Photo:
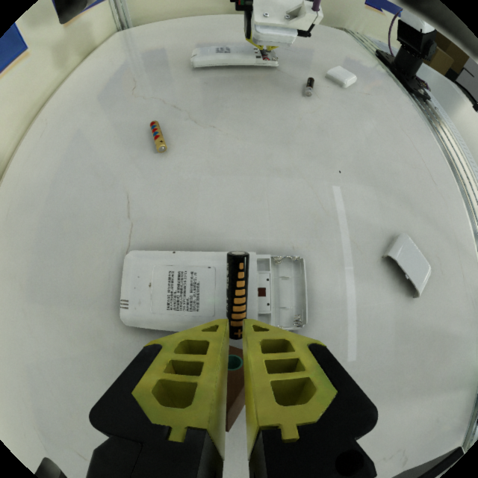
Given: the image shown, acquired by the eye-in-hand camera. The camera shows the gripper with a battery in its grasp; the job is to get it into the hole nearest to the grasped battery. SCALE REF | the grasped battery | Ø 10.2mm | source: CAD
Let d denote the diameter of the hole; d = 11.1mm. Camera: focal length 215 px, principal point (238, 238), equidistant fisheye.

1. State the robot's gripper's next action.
Swing the battery's rear end 4 degrees to the near side, pivoting on its leading end. Move the battery 2 mm left and 2 mm to the far side. Then push it straight in.

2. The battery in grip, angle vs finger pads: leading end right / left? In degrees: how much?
1 degree left
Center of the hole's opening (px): (231, 362)
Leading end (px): (235, 336)
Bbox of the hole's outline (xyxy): [221, 355, 241, 369]
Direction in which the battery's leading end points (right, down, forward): [-0.03, 0.98, 0.17]
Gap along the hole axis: 22 mm
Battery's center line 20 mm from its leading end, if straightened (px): (236, 304)
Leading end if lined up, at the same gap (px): (231, 334)
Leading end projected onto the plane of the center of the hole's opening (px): (235, 364)
